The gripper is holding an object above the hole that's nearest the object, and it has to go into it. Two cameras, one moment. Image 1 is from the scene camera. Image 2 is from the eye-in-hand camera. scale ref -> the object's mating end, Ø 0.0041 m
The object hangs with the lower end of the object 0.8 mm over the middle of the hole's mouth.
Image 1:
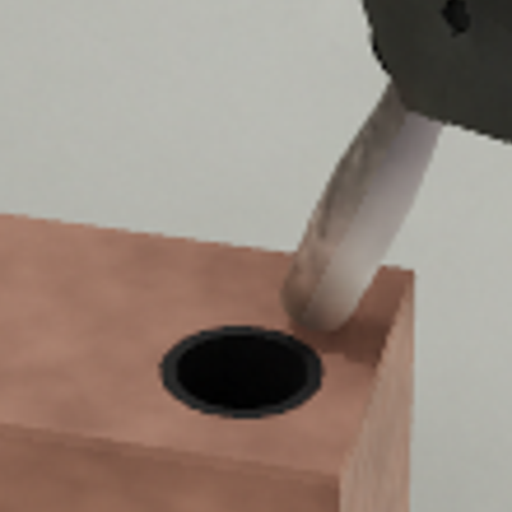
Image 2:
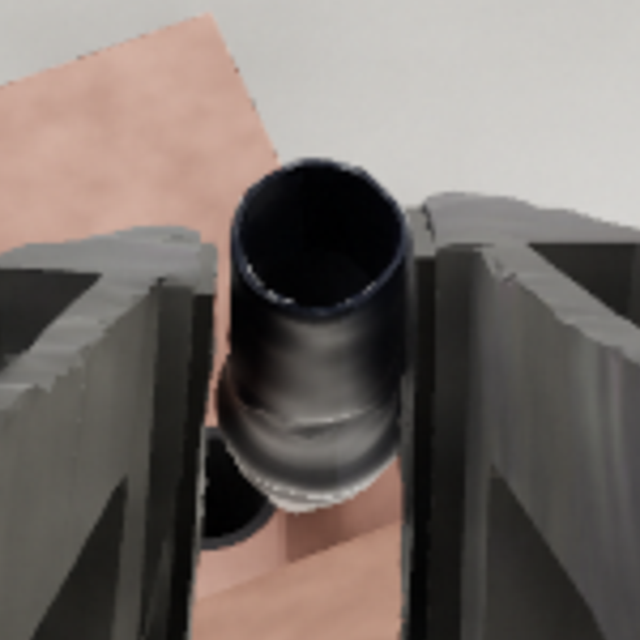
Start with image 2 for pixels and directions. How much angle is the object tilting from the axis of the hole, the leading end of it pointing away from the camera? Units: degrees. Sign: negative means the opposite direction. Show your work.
If it were straight, the object would be seen about 33° from end-on
It's seen about 14° from end-on
Its rear end leans 33 - 14 = 19° toward the camera, so its leading end points away from the camera
Answer: +19
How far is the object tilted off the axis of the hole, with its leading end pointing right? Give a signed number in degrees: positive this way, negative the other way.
-3
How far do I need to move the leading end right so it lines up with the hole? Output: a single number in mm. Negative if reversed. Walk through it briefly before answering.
Leading end at (297, 485), hole at (211, 487)
Gap along the axis ≈ 0.8 mm
Pushed straight in, it lands at (299, 492)
Its miss has a component of 84.3 px right
Scale that way ≈ 19.18 px/mm
Offset = 84.3 / 19.18 = 4.4 mm
Answer: -4.4
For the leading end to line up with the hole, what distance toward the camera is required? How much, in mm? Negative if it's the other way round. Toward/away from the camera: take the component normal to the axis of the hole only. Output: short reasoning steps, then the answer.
Image 2: leading end at (297, 485), hole at (211, 487)
Image 1: leading end at (308, 316), hole at (241, 371)
Let g be the gap along the axis, d the offset away from image 2's camera, and s the offset to the right in image 2
s ≈ 4.4 mm
In image 2 it looks -1.1 mm out along the axis: 0.55 g + 0.84 d - 0.02 s = -1.1
In image 1 it looks 2.6 mm out along the axis: 0.82 g + 0.21 d + 0.54 s = 2.6
Solving: g = 0.7 mm, d = -1.7 mm
Answer: -1.7
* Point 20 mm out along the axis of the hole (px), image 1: (242, 1)
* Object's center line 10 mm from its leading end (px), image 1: (381, 156)
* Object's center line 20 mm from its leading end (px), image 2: (301, 377)
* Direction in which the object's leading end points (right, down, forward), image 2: [-0.06, 0.40, 0.91]
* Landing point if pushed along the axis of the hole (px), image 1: (308, 329)
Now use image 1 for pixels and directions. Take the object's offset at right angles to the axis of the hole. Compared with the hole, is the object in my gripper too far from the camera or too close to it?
It's too far from the camera.
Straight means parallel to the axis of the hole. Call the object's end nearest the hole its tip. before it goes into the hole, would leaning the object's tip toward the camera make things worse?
no
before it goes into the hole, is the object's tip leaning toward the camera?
no
